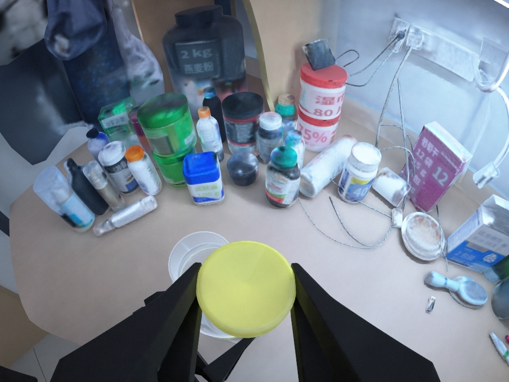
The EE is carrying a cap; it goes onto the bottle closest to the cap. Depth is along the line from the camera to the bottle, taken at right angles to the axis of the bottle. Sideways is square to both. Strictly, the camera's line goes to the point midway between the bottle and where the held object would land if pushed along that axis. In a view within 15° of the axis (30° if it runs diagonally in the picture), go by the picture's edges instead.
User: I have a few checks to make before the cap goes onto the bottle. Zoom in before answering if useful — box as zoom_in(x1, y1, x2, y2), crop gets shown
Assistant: zoom_in(100, 72, 410, 382)
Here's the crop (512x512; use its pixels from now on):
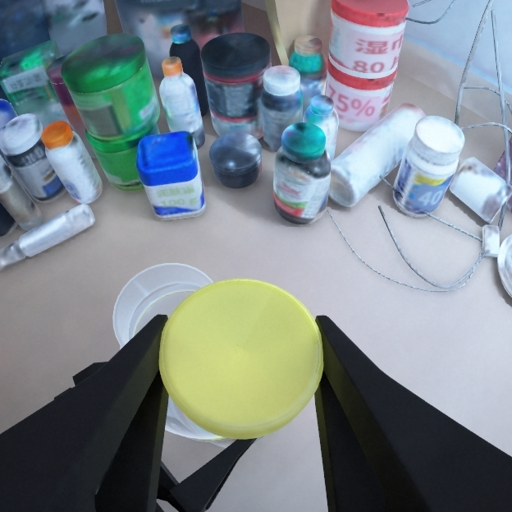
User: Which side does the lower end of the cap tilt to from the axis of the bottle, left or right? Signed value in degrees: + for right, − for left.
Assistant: -5.2
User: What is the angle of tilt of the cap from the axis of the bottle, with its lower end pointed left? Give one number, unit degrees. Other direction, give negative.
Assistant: 5.2
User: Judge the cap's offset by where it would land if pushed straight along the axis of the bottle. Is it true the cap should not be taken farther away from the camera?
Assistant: No
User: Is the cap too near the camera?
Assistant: Yes
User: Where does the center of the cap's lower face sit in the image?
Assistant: (241, 368)
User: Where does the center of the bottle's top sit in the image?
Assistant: (166, 312)
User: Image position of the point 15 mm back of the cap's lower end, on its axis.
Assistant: (241, 353)
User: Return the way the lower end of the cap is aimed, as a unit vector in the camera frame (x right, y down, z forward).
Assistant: [-0.03, 0.64, 0.77]
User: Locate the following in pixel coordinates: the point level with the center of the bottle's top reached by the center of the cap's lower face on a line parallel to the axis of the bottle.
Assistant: (242, 371)
